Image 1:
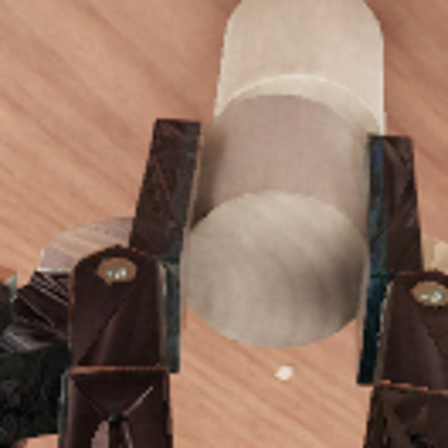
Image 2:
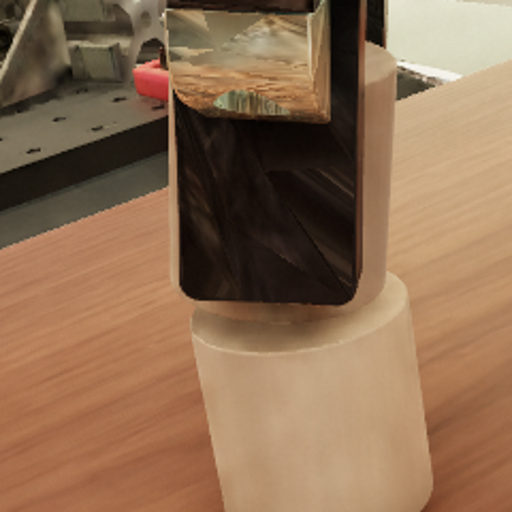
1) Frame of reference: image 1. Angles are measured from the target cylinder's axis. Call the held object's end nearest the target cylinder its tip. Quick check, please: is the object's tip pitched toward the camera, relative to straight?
No
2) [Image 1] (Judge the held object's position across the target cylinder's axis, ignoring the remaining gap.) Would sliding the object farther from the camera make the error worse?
Yes
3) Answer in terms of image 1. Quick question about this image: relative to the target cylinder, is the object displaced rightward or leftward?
It's displaced leftward.
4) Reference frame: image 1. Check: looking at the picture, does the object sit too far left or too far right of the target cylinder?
Too far left
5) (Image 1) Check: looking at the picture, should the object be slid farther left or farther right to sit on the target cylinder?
Farther right
